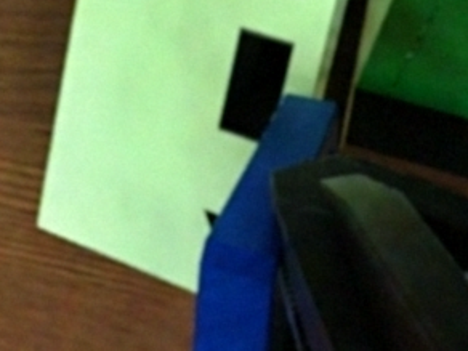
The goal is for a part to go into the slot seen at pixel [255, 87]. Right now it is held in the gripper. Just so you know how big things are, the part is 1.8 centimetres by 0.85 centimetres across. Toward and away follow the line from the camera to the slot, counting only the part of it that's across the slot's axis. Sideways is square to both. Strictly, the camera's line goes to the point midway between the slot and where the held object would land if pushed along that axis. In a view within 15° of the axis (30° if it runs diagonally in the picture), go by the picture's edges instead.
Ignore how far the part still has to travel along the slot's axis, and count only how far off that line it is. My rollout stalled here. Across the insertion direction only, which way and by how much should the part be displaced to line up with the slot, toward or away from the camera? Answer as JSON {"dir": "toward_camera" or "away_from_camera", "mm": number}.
{"dir": "toward_camera", "mm": 0.9}
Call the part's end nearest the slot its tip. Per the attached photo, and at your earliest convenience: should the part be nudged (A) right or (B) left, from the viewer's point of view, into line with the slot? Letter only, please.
B
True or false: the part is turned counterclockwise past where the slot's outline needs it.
True
